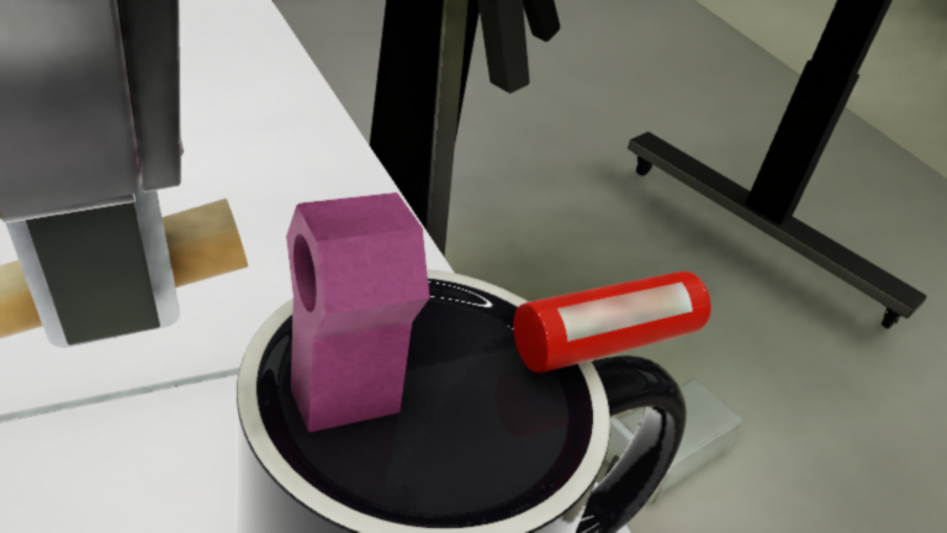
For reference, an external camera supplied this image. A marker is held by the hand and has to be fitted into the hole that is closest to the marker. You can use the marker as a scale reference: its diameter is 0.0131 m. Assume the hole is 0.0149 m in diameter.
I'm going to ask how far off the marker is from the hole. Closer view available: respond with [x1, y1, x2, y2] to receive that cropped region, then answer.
[0, 0, 530, 530]
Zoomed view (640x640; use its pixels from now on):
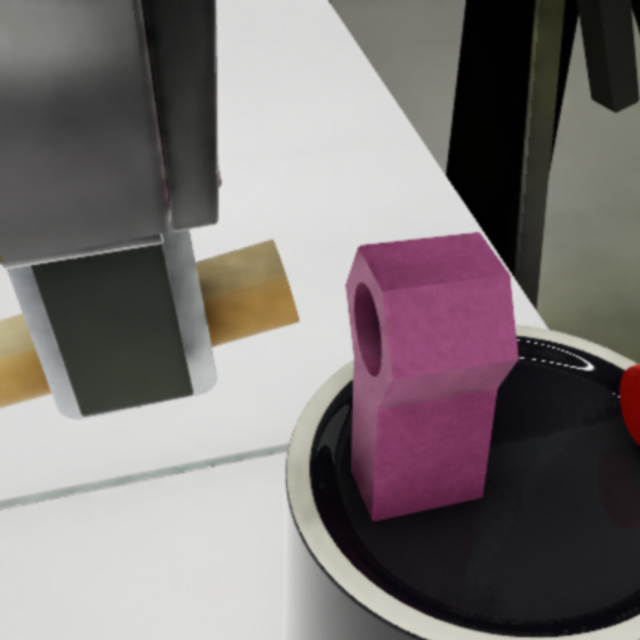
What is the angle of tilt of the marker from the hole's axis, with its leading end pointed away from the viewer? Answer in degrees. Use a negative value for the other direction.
-8
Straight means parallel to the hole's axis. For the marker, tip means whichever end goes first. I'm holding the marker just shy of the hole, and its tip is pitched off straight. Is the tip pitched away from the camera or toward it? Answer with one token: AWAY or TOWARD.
TOWARD
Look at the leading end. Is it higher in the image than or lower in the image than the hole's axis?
Higher
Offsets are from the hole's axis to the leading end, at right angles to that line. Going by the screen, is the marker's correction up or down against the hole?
The correction is down on the screen.
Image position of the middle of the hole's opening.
(367, 329)
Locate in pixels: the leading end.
(286, 280)
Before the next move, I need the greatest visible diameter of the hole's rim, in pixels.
96 px
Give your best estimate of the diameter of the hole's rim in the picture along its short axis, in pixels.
24 px
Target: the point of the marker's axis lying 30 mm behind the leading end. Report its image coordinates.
(79, 341)
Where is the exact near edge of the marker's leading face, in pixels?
(288, 280)
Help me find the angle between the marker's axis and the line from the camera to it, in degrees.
88 degrees
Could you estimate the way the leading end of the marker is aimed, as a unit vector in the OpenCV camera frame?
[0.91, -0.30, 0.27]
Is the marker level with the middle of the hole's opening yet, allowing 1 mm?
No
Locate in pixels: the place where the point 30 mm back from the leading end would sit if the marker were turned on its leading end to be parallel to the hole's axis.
(68, 307)
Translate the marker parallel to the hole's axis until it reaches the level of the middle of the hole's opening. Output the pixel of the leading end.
(360, 271)
